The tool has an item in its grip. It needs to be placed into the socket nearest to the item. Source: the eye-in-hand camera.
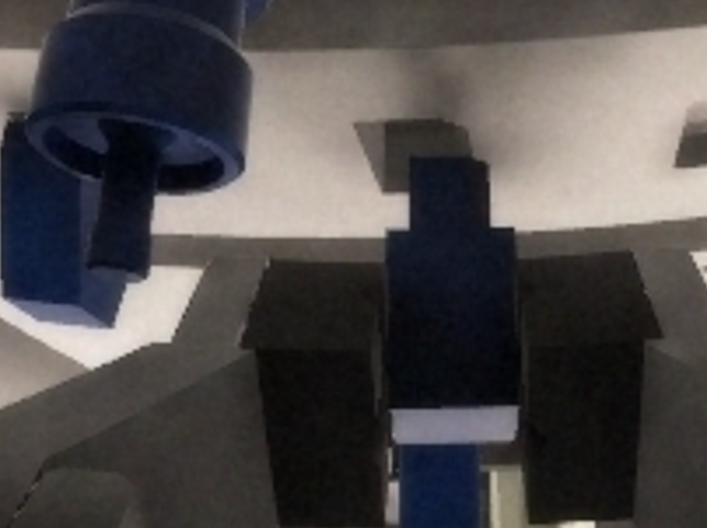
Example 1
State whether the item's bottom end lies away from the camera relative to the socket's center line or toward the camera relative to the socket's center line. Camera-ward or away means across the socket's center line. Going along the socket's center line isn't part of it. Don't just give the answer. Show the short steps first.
Leading end at (449, 187), socket at (420, 160)
Gap along the axis ≈ 2.0 mm
Pushed straight in, it lands at (449, 170)
Its miss has a component of 10.0 px away from the camera
Scale that way ≈ 3.6 px/mm
Offset = 10.0 / 3.6 = 2.8 mm
Answer: Away

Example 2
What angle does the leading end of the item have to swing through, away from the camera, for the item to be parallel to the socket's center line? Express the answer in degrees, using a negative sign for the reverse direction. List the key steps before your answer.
If it were straight, the item would be seen about 69° from end-on
It's seen about 67° from end-on
Its tail end leans 69 - 67 = 2° toward the camera, so its leading end points away from the camera
Answer: -2
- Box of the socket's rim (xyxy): [355, 119, 476, 194]
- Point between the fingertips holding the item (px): (452, 319)
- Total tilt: 2°
